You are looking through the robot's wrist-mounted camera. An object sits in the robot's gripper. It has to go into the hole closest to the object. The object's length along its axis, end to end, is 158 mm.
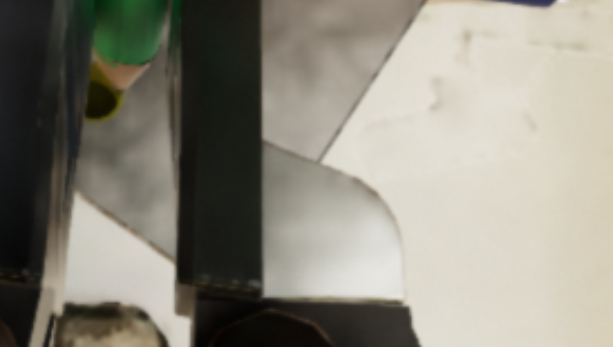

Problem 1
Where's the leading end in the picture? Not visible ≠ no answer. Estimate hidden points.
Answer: [119, 92]

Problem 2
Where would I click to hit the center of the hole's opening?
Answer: [91, 91]

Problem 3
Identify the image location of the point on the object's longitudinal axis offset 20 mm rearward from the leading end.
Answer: [123, 42]

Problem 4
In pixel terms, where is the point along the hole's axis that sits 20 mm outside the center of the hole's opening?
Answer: [91, 70]

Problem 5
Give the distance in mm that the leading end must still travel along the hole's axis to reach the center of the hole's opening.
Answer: Hard to tell when looking along the axis: probably 0 to 15 mm. A side view would help.

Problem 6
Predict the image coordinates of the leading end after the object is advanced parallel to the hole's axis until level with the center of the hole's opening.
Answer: [119, 94]

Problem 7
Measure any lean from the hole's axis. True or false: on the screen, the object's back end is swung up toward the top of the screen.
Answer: True

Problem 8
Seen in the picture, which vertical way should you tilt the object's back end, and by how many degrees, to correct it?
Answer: Down, 9°

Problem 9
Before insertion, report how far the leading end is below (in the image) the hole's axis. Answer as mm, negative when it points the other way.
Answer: 0.3

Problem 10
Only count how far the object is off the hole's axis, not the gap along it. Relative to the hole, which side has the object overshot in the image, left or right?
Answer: Right

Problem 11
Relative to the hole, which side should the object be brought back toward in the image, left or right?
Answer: Left
